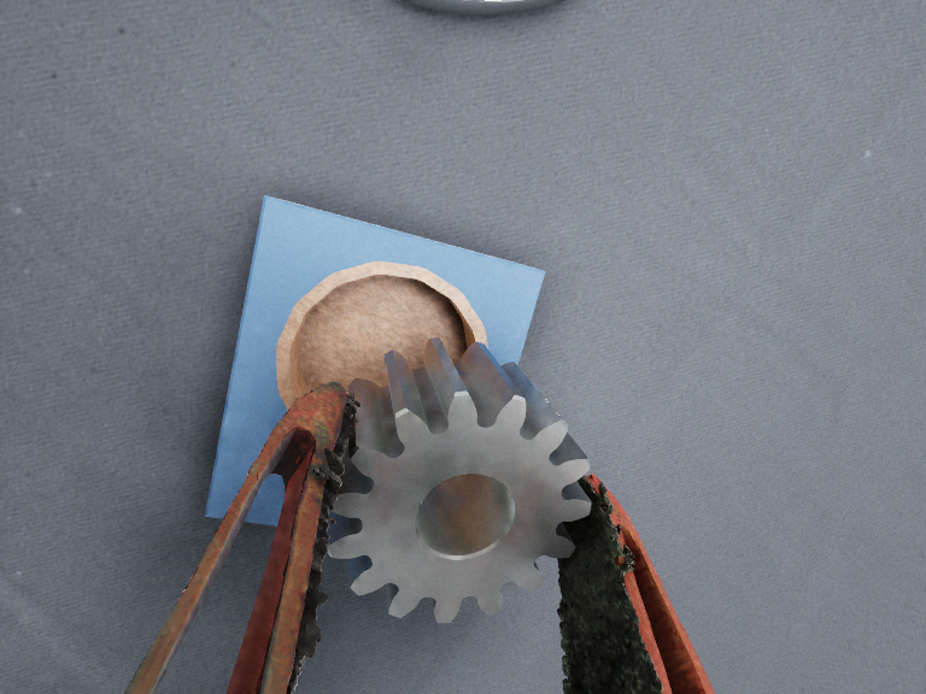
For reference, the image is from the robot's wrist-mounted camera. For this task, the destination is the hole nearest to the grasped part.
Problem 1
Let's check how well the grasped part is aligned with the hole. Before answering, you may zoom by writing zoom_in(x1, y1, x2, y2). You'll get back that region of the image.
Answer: zoom_in(120, 140, 630, 650)
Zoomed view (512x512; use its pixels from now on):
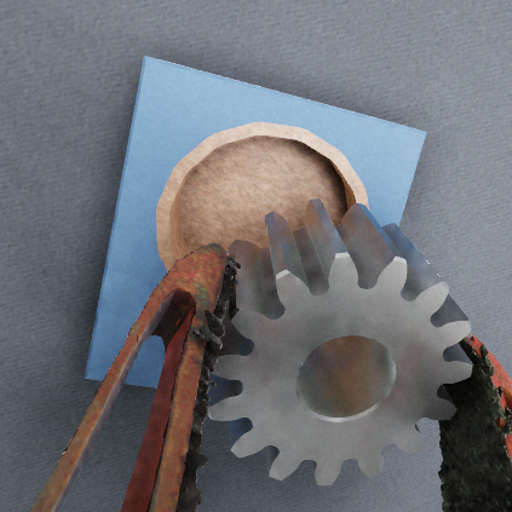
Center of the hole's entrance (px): [267, 229]
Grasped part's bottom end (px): [320, 299]
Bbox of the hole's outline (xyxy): [169, 135, 358, 316]
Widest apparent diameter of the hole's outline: 190 px
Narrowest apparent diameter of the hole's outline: 180 px
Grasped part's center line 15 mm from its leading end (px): [334, 342]
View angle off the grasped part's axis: 31°
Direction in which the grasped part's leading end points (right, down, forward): [-0.20, -0.33, 0.92]
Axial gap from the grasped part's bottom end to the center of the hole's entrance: 20.0 mm
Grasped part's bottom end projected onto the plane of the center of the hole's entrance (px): [309, 265]

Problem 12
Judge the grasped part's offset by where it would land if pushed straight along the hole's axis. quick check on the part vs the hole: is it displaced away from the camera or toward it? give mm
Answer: away from the camera, 10.7 mm

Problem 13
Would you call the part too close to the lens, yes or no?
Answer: No

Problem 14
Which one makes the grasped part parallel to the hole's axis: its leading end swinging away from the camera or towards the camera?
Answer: Away

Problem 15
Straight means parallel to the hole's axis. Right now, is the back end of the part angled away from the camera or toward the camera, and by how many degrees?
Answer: Away from the camera, 6 degrees
